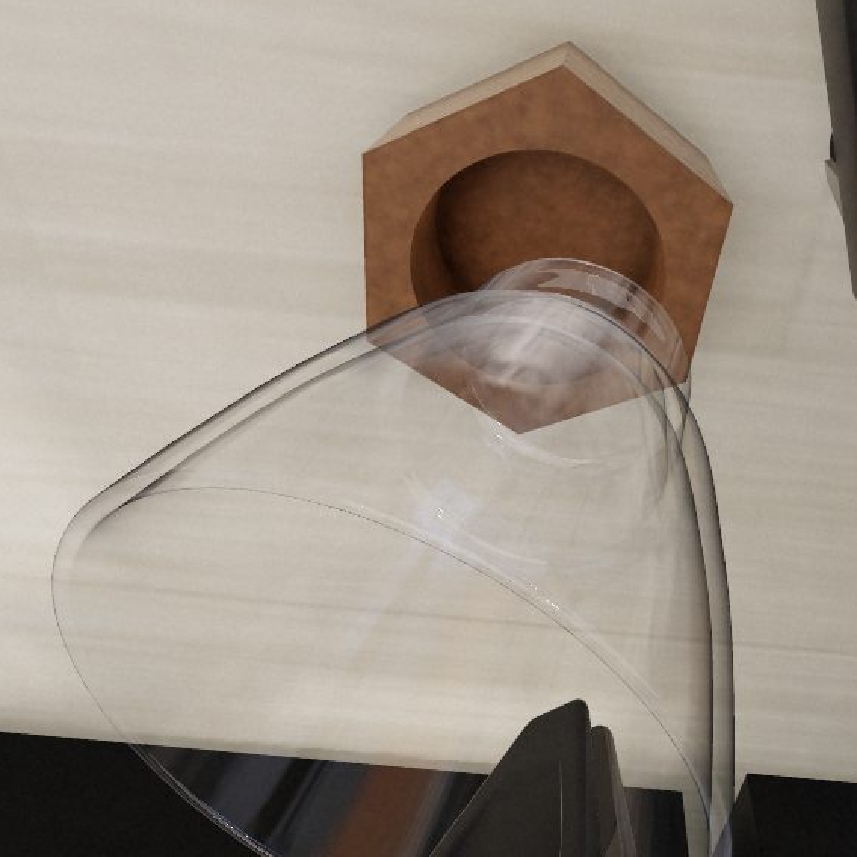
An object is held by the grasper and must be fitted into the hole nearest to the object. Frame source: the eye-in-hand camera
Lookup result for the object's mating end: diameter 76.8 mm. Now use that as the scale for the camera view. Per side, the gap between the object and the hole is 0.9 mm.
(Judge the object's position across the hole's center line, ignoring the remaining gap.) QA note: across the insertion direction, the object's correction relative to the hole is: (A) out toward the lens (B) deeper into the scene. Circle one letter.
A
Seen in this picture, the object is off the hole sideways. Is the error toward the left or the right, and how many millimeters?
Toward the right, 12.2 mm
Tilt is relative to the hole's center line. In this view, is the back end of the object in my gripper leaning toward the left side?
Yes
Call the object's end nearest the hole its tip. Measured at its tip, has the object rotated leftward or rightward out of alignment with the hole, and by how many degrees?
Rightward, 13°
